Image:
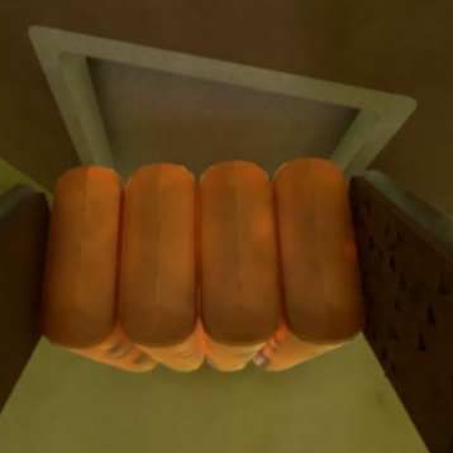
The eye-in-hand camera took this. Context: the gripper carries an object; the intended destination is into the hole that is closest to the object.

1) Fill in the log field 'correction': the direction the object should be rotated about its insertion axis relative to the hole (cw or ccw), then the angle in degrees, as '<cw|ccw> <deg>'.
cw 5

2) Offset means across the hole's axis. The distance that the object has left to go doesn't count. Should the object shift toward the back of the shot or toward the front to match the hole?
Toward the front

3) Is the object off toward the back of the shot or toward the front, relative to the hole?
Toward the back

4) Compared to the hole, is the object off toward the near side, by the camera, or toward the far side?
Toward the far side, 6 mm.

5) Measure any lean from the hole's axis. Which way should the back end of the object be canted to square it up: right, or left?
It should be canted left.

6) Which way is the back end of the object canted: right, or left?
It's canted right.

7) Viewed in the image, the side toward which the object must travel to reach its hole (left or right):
Left

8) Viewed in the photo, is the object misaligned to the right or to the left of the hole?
Right

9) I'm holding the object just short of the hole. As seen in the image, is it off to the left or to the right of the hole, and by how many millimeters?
To the right, 2 mm
